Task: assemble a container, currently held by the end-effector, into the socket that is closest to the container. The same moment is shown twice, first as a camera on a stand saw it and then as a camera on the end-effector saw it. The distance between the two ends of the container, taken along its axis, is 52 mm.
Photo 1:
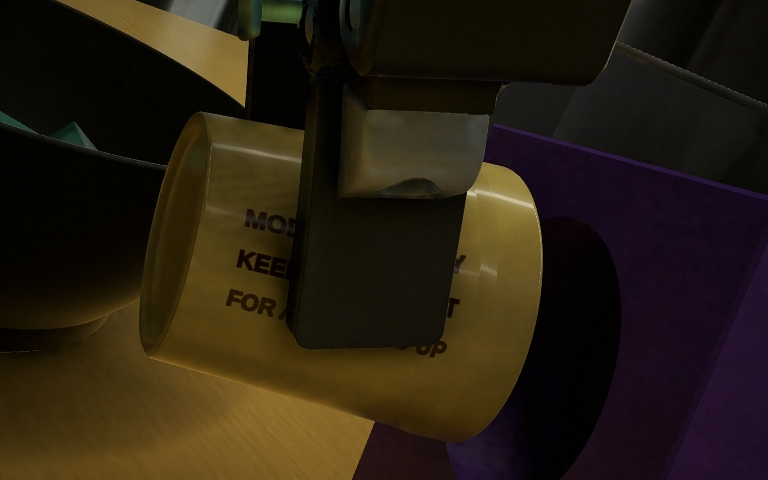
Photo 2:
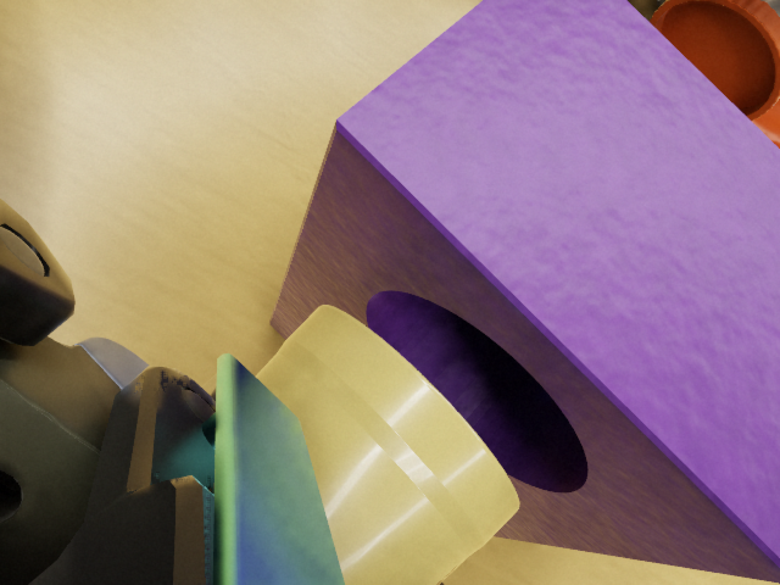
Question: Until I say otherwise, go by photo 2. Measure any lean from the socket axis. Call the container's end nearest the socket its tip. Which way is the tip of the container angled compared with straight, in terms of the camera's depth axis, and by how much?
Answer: Toward the camera, 6°
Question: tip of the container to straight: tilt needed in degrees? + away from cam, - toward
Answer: +6°
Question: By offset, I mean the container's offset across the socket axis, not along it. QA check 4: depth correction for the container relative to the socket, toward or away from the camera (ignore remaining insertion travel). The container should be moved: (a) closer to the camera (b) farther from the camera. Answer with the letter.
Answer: b
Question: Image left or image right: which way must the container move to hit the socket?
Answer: Image right
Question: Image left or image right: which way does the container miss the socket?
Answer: Image left
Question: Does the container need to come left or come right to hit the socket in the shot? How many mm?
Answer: Right, 5.3 mm
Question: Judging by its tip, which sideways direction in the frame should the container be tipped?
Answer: Left
